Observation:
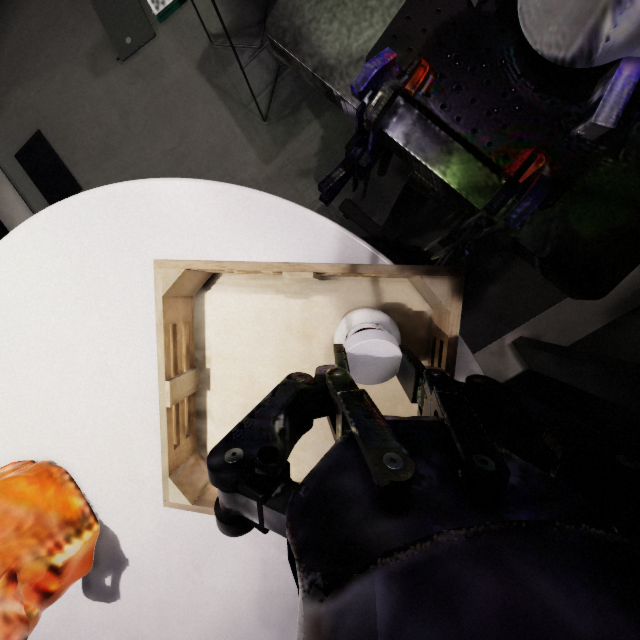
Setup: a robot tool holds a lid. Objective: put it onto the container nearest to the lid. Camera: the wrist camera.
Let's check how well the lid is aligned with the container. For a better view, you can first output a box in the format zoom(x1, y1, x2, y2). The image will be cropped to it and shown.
zoom(320, 310, 420, 410)
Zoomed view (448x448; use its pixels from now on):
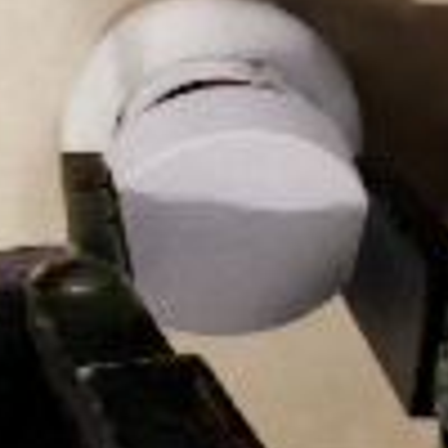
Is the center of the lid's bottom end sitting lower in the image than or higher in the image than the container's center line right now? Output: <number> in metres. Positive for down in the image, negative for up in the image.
+0.0003
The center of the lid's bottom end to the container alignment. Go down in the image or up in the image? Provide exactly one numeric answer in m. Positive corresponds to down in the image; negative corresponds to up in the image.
-0.0003
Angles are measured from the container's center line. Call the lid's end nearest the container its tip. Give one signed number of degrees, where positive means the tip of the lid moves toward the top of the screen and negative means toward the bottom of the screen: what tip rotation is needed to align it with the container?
-25
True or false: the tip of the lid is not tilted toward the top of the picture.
False
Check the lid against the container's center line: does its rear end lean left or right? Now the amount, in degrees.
6° right
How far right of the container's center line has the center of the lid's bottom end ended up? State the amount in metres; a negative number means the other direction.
0.0000
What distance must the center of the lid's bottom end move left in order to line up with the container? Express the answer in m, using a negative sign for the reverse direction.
0.0000
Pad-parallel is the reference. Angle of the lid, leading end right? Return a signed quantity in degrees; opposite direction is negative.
0
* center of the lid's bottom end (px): (222, 192)
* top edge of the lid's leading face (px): (236, 84)
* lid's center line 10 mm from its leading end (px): (233, 236)
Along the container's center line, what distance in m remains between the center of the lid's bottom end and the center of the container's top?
Unclear when looking along the axis: roughly 0.0040 to 0.0230 m. A look from the side would help.
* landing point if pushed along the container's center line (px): (217, 173)
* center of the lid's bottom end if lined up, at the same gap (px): (222, 190)
